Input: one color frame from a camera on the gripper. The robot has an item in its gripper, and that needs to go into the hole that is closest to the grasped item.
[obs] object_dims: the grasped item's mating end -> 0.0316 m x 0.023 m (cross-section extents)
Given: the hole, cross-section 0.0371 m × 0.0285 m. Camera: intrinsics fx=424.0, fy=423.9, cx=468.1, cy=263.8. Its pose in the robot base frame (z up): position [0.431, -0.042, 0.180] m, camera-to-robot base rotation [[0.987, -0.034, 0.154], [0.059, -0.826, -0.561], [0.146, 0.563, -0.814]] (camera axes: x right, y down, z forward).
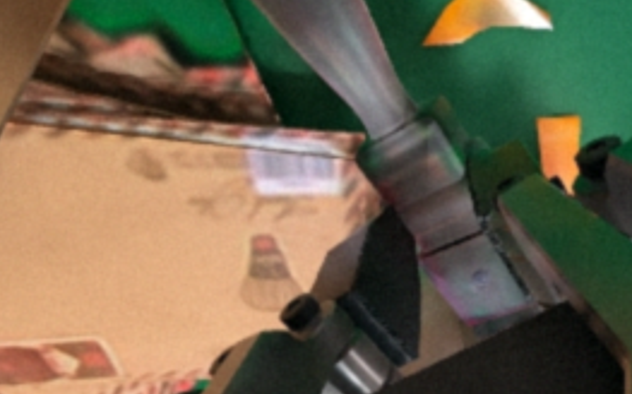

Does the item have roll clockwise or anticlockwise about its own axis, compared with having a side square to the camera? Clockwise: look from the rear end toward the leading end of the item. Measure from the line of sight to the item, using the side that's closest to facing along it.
Clockwise
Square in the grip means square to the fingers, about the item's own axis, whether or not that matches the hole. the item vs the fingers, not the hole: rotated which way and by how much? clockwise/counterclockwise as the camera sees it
clockwise, 13°
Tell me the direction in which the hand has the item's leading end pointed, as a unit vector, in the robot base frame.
[0.55, -0.84, 0.06]
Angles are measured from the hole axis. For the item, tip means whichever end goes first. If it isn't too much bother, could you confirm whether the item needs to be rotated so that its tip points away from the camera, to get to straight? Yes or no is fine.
Yes
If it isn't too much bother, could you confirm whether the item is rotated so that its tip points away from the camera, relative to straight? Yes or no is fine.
No
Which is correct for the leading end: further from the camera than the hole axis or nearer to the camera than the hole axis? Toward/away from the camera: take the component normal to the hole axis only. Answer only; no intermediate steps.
Nearer
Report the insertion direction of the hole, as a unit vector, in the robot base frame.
[0.54, -0.84, 0.00]
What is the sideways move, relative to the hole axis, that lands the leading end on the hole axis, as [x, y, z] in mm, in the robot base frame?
[1.6, 1.1, -2.5]
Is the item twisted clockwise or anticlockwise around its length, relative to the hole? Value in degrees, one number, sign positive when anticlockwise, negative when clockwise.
-15
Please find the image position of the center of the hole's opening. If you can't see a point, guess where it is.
(515, 287)
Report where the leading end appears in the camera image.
(509, 292)
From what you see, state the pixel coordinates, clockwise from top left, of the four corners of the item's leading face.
(473, 284), (550, 256), (554, 301), (467, 328)
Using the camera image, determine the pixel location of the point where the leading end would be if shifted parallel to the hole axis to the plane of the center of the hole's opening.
(511, 295)
